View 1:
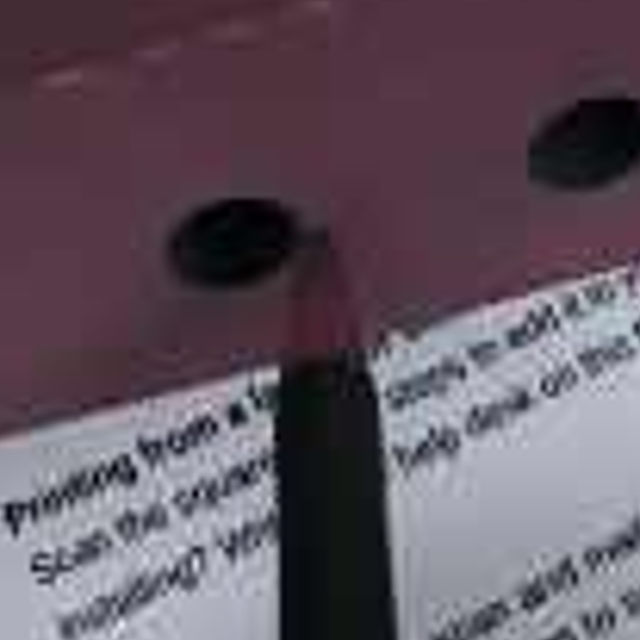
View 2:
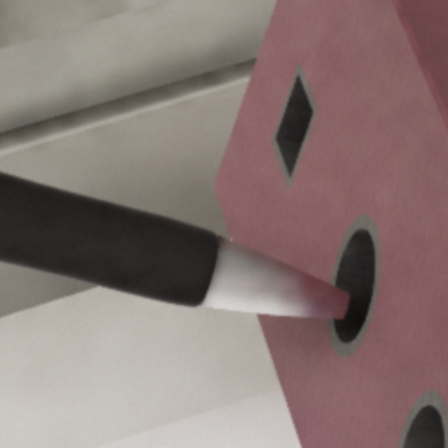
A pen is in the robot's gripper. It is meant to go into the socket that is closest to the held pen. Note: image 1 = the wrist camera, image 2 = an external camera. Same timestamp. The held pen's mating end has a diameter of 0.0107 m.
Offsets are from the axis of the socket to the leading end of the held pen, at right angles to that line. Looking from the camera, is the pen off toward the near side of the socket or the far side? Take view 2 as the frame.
Near side
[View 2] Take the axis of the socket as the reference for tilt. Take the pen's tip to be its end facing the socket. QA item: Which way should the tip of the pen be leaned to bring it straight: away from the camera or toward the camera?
The tip should be leaned 9° away from the camera.
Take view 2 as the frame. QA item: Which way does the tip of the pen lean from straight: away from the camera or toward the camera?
The tip leans 9° toward the camera.
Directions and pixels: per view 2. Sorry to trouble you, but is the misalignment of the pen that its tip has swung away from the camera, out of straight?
No
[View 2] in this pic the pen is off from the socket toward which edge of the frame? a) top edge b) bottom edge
b
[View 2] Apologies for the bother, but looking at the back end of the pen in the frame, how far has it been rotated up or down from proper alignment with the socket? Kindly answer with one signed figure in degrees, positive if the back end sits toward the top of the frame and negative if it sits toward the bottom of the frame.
+5°
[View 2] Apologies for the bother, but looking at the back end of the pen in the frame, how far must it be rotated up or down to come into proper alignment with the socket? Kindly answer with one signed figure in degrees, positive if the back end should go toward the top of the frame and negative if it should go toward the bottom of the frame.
-5°
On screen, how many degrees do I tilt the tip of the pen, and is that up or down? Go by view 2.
5°, up
